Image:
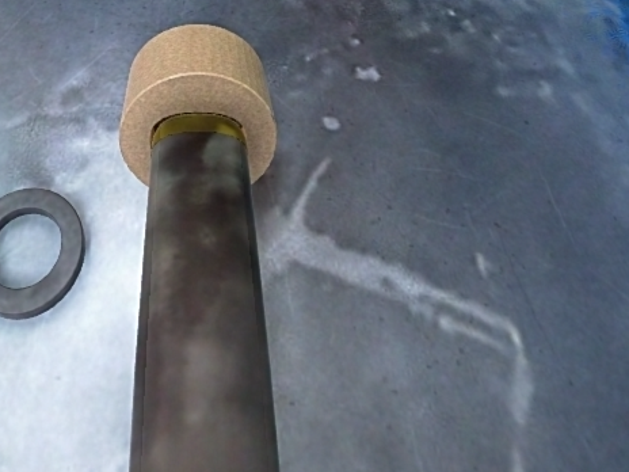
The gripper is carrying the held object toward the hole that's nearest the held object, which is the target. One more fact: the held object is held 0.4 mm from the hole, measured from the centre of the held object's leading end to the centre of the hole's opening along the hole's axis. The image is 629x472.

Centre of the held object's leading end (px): [198, 135]
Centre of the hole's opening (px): [198, 141]
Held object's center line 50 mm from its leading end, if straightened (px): [201, 267]
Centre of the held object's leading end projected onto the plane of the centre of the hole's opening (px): [198, 134]
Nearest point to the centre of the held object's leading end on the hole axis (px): [198, 142]
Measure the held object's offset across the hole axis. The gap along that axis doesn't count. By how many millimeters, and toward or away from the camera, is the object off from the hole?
3 mm toward the camera.
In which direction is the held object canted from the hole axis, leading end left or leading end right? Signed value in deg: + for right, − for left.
0
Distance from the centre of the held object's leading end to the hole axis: 3 mm
